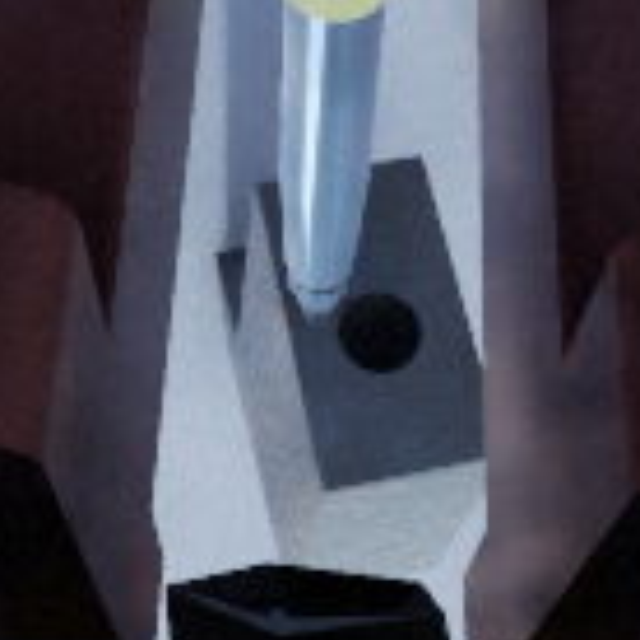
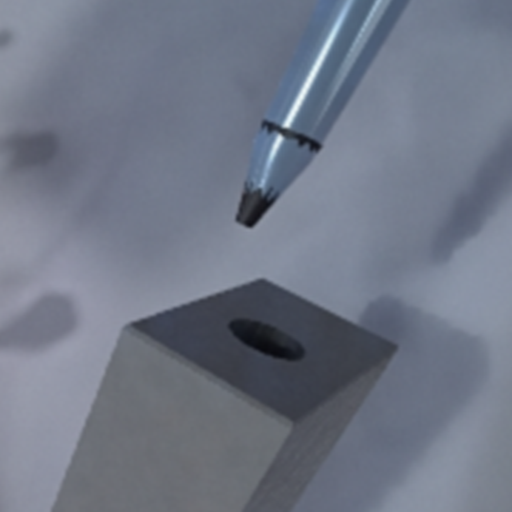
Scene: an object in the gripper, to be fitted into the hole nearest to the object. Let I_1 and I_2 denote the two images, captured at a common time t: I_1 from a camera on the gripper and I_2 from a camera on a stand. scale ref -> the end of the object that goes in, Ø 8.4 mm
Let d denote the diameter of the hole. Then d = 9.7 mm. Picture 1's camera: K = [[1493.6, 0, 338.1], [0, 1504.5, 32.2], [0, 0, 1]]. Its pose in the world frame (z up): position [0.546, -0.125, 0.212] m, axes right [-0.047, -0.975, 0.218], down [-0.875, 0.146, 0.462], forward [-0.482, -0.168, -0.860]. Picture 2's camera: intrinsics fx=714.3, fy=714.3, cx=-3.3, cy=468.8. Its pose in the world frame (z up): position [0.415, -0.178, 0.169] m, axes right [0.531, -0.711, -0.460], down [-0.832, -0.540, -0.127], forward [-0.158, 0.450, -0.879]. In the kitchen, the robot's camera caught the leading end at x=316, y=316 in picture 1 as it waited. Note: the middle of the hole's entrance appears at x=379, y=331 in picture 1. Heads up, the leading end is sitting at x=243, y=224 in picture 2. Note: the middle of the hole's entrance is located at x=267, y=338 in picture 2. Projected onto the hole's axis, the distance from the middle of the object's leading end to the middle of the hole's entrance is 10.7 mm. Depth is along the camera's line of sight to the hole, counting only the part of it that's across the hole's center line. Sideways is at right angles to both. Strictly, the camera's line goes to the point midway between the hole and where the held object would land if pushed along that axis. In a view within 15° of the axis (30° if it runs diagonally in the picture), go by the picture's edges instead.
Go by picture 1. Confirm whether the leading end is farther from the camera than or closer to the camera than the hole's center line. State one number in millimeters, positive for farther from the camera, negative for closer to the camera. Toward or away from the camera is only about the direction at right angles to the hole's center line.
-5
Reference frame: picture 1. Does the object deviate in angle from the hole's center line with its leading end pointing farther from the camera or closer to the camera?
Closer
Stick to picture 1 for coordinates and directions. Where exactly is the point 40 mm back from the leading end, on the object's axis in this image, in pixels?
x=330, y=73
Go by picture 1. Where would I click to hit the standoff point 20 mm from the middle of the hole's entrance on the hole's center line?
x=401, y=264
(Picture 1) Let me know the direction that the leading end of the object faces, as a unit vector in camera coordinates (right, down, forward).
[-0.04, 0.68, 0.74]
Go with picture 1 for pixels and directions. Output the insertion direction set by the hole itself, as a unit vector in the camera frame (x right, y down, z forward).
[-0.09, 0.52, 0.85]
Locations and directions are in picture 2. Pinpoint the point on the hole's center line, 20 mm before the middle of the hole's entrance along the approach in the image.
x=355, y=171
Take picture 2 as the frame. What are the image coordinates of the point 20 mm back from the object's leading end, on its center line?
x=342, y=38
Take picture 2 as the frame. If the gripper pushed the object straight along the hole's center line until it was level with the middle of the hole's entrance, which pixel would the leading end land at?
x=205, y=307
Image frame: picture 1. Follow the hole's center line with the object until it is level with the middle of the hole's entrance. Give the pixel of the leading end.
x=309, y=350
